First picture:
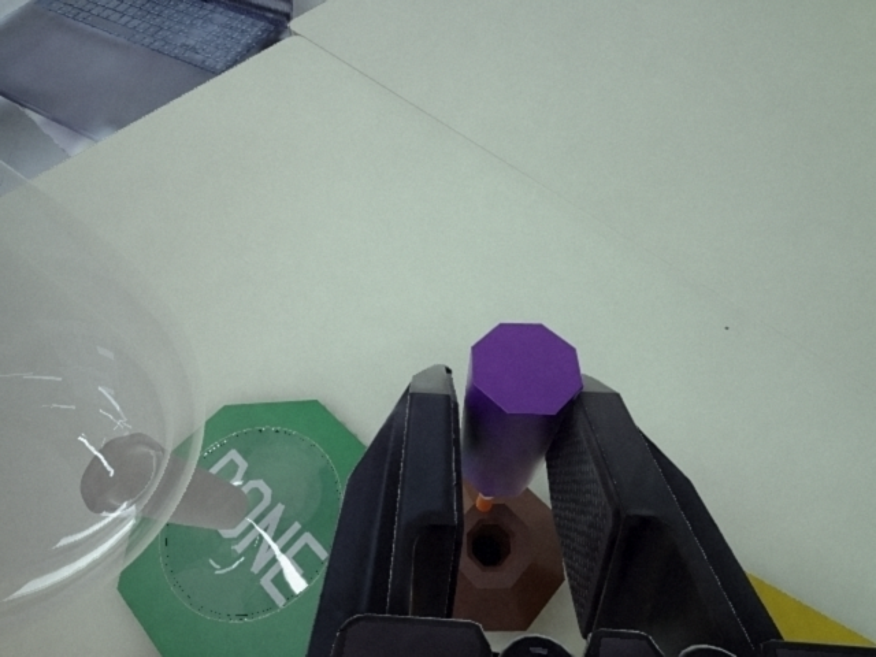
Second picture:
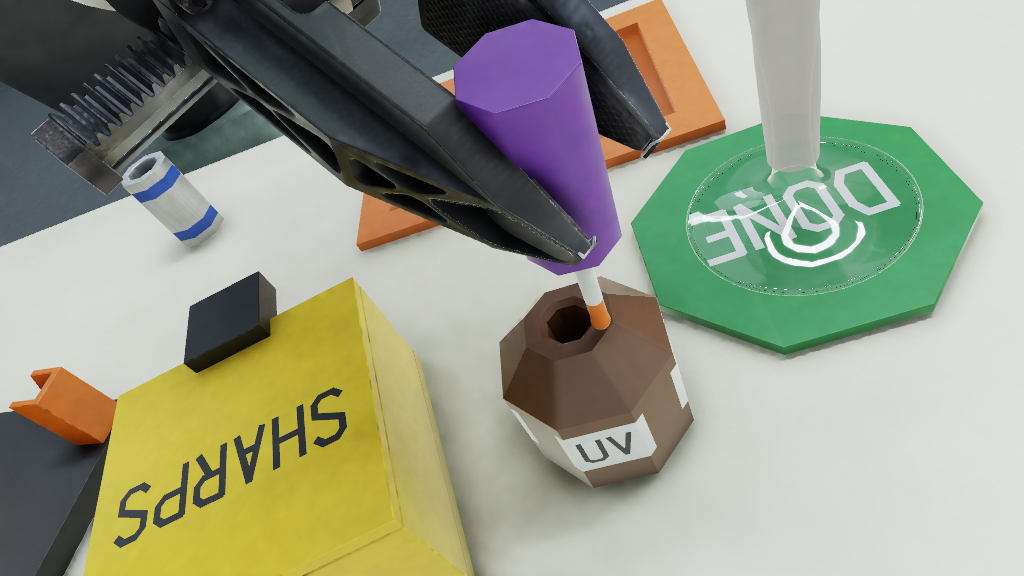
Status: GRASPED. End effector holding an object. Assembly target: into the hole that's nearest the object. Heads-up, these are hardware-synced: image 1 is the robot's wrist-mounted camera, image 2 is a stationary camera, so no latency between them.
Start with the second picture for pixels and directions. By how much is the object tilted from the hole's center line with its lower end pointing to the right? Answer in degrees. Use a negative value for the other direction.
-2

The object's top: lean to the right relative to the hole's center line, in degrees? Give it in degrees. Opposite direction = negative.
2

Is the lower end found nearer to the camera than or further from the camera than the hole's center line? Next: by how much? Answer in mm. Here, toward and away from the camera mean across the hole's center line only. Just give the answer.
Nearer, 7.5 mm

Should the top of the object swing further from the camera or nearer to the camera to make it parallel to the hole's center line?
Further

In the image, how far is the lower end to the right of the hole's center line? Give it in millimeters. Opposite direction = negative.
7.2

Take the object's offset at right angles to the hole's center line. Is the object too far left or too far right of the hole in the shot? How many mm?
Right, 7.2 mm
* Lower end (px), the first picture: x=483, y=505
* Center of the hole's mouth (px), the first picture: x=491, y=544
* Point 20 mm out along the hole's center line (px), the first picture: x=496, y=538
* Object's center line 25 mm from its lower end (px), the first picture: x=492, y=475
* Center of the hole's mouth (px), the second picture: x=566, y=320
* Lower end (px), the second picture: x=602, y=324
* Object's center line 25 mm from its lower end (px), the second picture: x=582, y=265
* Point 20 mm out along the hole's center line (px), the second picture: x=540, y=267
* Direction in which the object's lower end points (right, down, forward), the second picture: [0.27, 0.52, 0.81]
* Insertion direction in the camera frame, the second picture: [0.35, 0.62, 0.70]
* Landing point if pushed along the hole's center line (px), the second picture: x=604, y=329
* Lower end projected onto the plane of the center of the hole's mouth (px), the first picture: x=483, y=506

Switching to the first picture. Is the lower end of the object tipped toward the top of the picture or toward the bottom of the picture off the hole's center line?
Down
